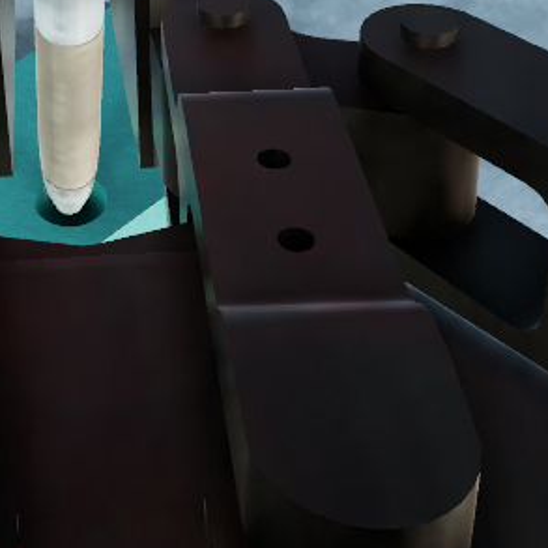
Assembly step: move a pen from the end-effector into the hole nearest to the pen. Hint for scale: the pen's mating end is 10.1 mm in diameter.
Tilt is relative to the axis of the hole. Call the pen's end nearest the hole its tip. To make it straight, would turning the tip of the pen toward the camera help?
Yes

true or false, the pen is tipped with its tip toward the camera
false

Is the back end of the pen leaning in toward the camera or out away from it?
toward

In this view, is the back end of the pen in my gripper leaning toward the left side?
No

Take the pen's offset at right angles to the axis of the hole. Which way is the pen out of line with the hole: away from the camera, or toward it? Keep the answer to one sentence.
It is out of line toward the camera.

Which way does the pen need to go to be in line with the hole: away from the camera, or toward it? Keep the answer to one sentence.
It needs to go away from the camera.
